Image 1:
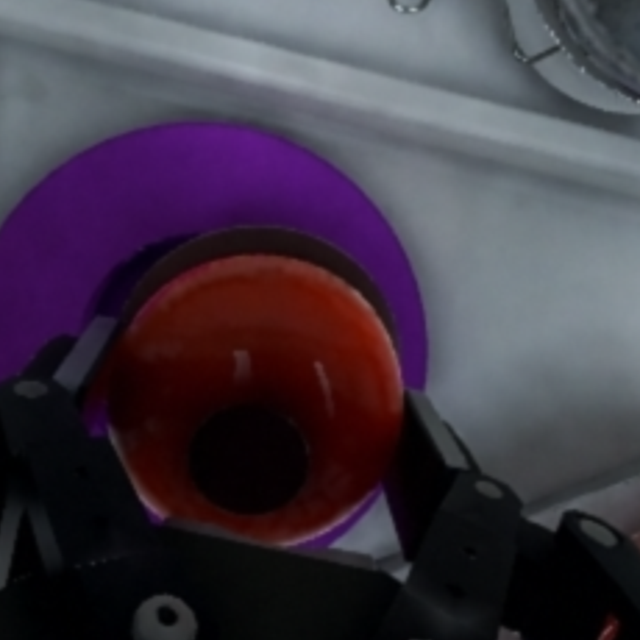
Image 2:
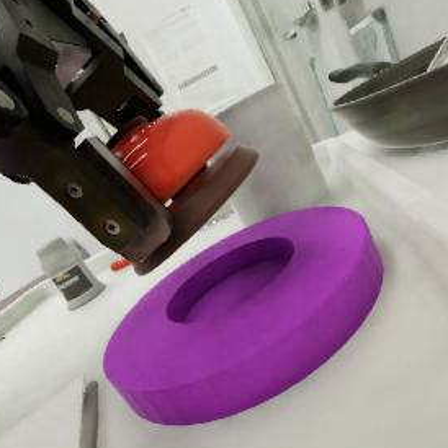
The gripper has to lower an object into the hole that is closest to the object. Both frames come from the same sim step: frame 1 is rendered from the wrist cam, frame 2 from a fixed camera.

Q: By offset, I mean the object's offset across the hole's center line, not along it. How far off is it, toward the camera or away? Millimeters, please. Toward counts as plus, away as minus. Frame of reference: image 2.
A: +20.1 mm
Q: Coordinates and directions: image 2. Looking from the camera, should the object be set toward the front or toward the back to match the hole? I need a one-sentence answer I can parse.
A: It should be set toward the back.
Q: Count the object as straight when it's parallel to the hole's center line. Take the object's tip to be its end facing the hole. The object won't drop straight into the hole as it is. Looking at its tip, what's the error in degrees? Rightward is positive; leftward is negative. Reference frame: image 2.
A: +16°
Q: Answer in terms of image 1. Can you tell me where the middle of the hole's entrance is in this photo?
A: [197, 353]
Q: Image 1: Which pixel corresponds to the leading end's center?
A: [258, 361]
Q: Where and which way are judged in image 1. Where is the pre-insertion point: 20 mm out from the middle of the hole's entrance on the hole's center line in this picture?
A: [188, 366]
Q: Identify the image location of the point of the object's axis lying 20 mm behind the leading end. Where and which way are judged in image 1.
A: [255, 403]
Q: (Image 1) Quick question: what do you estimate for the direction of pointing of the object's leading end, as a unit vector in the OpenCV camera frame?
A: [-0.03, -0.23, 0.97]
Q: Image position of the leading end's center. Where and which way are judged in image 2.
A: [199, 214]
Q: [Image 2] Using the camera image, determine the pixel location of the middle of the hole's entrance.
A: [228, 275]
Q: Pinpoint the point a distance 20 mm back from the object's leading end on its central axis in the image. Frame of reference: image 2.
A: [164, 180]
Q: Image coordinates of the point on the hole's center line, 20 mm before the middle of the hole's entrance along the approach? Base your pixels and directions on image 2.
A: [209, 243]
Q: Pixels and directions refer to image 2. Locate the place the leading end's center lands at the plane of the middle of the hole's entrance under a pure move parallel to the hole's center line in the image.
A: [241, 285]
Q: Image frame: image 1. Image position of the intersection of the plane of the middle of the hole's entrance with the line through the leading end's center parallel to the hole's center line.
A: [261, 336]
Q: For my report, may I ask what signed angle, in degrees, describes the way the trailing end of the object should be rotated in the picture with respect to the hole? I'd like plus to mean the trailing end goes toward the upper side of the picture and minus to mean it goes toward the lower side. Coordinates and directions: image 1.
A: +16°
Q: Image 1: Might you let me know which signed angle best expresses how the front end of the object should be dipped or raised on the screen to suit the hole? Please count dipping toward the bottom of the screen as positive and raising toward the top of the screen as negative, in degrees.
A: +16°
